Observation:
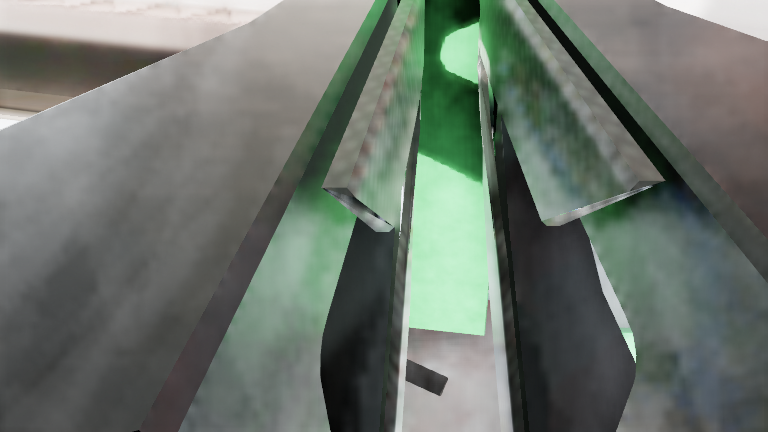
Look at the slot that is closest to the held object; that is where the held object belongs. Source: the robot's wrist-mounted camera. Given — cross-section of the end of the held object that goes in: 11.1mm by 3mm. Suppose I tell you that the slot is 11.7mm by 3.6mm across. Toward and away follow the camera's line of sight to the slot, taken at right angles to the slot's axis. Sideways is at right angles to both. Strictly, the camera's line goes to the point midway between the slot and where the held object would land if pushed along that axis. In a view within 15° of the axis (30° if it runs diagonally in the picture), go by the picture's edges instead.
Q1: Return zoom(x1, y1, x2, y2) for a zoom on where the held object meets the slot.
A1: zoom(290, 72, 650, 432)
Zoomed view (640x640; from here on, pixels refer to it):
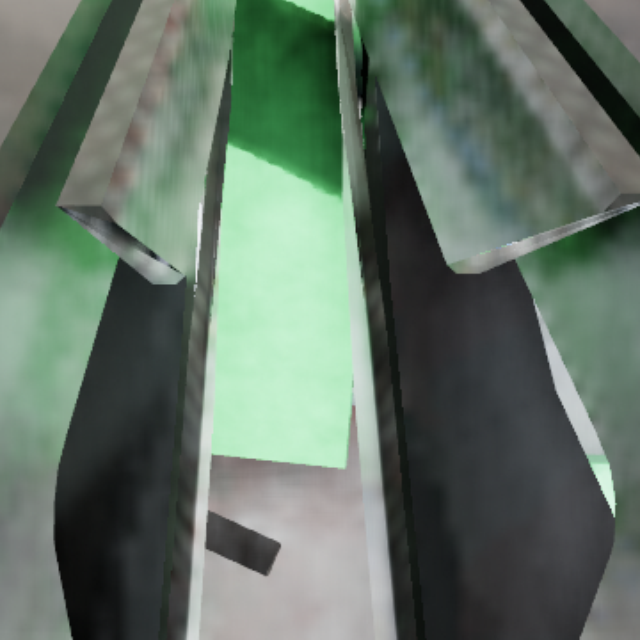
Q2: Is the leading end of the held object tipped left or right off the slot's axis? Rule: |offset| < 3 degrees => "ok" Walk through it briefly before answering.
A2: Leading end at (279, 448)
30 mm back along its center line: (287, 159)
If it were straight, that would be at (390, 181)
The difference has a component of 103.6 px left
At about 15.39 px/mm, that's 103.6 / 15.39 = 6.7 mm
Its rear end leans asin(6.7 / 30) = 13° that way, so its leading end points right
So: Right
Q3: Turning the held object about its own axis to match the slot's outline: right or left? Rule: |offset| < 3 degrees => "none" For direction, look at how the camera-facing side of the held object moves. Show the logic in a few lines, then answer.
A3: Across its leading end, its midline runs from (211, 441) to (347, 454)
Matched to the slot, that would run from (215, 430) to (344, 467)
So it's rolled about 13° right
So: Left
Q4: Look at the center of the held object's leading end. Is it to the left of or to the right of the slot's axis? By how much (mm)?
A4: 2.7 mm right
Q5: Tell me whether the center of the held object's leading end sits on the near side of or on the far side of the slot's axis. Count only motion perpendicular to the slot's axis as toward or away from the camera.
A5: Far side
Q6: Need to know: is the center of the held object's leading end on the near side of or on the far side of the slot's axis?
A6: Far side
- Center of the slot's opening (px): (210, 531)
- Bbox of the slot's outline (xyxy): [139, 486, 282, 577]
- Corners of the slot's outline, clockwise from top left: (155, 486), (282, 543), (268, 577), (139, 518)
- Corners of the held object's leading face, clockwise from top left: (213, 427), (348, 440), (346, 469), (209, 456)
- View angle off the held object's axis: 39 degrees
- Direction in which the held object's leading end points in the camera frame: [0.04, 0.73, 0.69]
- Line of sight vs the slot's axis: 34 degrees
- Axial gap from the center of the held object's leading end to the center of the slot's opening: 9.6 mm
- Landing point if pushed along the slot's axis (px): (252, 513)
